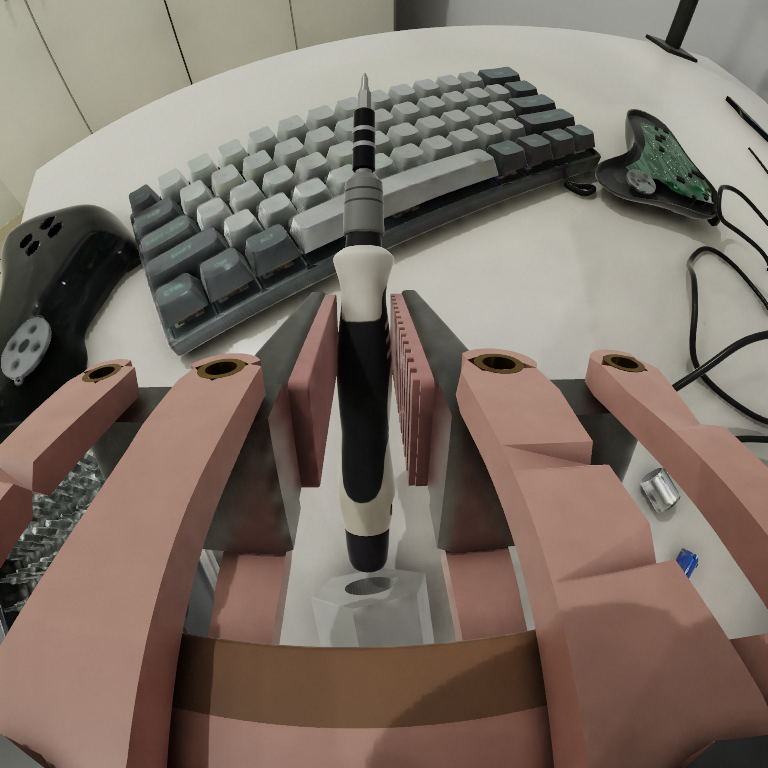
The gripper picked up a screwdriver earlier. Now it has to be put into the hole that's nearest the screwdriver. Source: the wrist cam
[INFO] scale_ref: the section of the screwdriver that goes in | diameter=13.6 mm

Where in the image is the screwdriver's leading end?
(368, 567)

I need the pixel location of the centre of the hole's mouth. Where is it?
(369, 585)

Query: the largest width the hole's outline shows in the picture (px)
51 px

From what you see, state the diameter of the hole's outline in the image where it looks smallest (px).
17 px

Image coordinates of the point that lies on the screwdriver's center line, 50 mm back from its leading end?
(365, 410)

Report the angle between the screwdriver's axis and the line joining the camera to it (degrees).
57°

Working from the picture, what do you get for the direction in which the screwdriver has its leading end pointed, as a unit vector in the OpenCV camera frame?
[0.01, 0.99, 0.11]

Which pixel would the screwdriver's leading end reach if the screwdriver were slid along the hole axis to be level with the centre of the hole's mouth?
(370, 583)

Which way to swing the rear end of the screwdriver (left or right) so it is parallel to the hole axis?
Left

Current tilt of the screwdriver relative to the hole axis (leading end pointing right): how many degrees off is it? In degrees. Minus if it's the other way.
-6

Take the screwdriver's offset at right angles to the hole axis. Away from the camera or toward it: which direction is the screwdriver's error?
Away from the camera.

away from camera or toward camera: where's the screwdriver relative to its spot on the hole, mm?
away from camera, 1.9 mm

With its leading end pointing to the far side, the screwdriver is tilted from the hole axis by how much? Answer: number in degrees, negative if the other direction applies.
16
